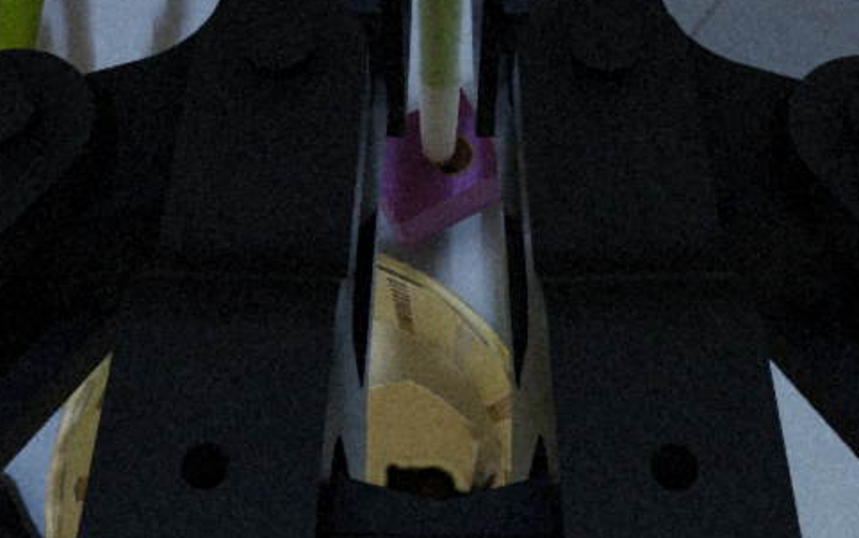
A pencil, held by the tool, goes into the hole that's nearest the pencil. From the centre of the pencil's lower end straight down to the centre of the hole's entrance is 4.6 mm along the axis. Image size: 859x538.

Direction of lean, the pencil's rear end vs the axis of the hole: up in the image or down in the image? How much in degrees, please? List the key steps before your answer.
Lower end at [438, 148]
50 mm back along its center line: [439, 89]
If it were straight, that would be at [439, 82]
The difference has a component of 7.3 px down in the image
At about 5.14 px/mm, that's 7.3 / 5.14 = 1.4 mm
Its rear end leans asin(1.4 / 50) = 2° that way, so its lower end points up in the image
Final answer: 2° down
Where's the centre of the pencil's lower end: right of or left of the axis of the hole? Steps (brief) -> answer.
Lower end at [438, 148], hole at [452, 154]
Gap along the axis ≈ 4.6 mm
Pushed straight in, it lands at [438, 153]
Its miss has a component of 13.9 px left
Scale that way ≈ 4.34 px/mm
Offset = 13.9 / 4.34 = 3.2 mm
Final answer: Left
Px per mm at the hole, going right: 4.3
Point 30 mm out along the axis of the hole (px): [454, 119]
